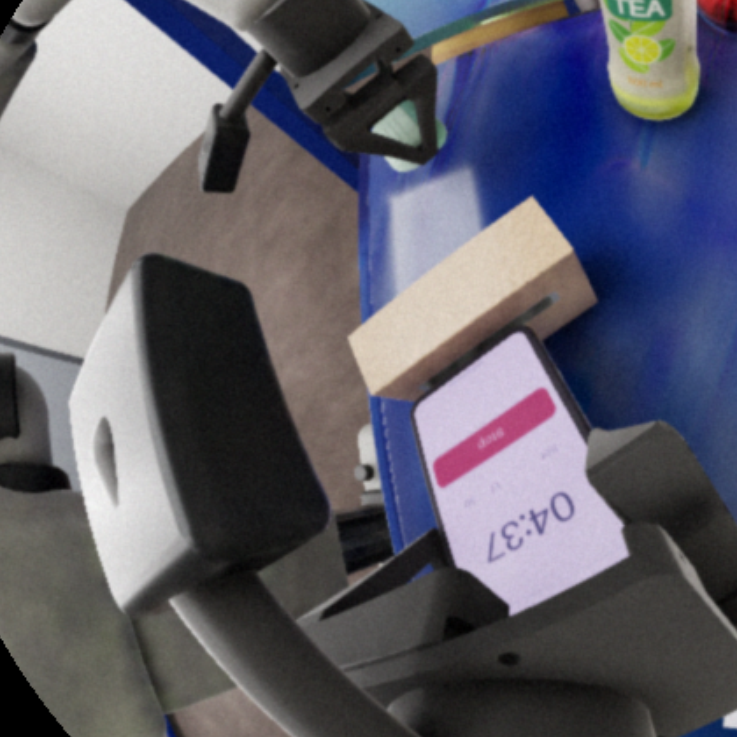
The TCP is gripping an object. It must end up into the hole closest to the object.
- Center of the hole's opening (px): (487, 344)
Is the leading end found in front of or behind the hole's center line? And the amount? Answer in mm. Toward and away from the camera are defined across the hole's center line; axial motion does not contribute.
Hard to tell from this view: probably between 8.0 mm in front and 3.0 mm behind. I'd look again from closer, or from another side.
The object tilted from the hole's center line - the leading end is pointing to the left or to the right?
Right
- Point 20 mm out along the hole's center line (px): (505, 375)
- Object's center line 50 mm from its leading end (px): (496, 444)
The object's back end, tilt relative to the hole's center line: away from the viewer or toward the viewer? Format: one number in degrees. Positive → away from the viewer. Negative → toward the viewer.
-24
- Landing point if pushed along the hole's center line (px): (460, 355)
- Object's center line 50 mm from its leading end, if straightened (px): (515, 452)
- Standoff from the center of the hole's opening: 6.9 mm
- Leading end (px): (466, 366)
